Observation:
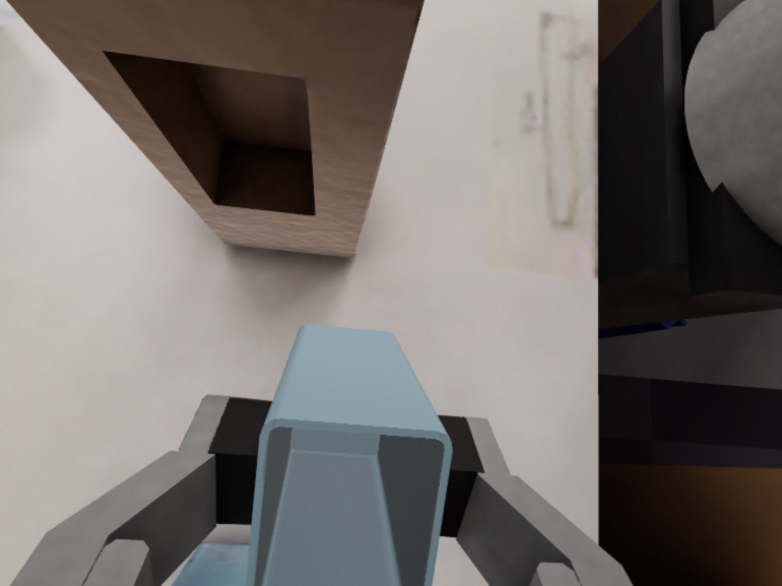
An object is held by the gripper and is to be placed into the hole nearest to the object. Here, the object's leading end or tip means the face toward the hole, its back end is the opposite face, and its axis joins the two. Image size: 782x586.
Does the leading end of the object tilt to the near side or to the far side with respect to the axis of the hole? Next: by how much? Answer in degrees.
Near side, 17°
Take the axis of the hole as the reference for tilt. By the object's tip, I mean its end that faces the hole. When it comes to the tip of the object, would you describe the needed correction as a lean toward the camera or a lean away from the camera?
Away
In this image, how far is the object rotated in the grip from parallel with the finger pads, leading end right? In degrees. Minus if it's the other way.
0
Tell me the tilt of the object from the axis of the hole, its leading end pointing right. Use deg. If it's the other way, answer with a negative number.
-1
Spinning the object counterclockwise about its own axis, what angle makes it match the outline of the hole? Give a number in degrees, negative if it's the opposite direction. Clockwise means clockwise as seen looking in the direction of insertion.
1
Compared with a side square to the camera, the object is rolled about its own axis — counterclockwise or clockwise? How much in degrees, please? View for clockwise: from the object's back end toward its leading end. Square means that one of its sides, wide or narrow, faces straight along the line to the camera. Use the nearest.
Clockwise, 4°
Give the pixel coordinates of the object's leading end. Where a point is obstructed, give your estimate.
[352, 359]
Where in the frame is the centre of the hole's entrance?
[245, 161]
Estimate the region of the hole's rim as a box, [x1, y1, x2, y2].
[101, 50, 316, 216]
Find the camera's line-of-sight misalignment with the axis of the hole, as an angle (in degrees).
67°
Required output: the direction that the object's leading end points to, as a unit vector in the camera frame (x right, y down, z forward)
[0.12, -0.98, -0.13]
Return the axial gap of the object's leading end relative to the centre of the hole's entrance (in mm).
42.9 mm
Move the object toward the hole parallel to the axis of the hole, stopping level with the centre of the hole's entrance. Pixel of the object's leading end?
[368, 183]
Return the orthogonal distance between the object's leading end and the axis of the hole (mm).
29.3 mm
